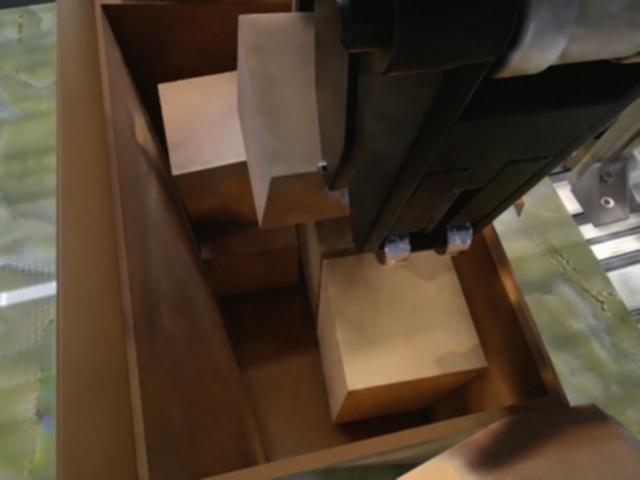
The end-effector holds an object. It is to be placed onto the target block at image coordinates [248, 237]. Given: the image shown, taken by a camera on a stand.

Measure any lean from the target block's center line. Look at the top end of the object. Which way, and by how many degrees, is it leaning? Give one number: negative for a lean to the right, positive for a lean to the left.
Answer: -9°
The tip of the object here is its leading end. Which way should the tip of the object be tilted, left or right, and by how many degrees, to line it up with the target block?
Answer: Right, 9 degrees
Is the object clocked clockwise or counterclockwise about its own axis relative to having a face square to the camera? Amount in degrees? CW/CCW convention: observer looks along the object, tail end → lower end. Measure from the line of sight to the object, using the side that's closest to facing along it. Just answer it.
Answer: 33° counterclockwise
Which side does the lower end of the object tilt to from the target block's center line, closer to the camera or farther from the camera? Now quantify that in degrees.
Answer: 14° farther
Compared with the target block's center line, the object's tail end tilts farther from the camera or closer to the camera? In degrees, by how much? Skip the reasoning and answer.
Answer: 14° closer
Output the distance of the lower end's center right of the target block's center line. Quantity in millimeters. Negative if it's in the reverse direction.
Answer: 34
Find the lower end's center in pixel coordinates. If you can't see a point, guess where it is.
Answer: (310, 159)
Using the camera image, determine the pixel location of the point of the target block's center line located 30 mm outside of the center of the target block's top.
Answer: (242, 208)
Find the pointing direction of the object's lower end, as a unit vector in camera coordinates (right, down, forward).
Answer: [-0.21, 0.27, 0.94]
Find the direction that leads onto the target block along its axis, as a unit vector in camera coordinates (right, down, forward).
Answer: [-0.03, 0.48, 0.88]
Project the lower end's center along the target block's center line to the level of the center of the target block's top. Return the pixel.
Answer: (309, 231)
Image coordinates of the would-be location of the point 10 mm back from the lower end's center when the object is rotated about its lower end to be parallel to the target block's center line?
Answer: (310, 144)
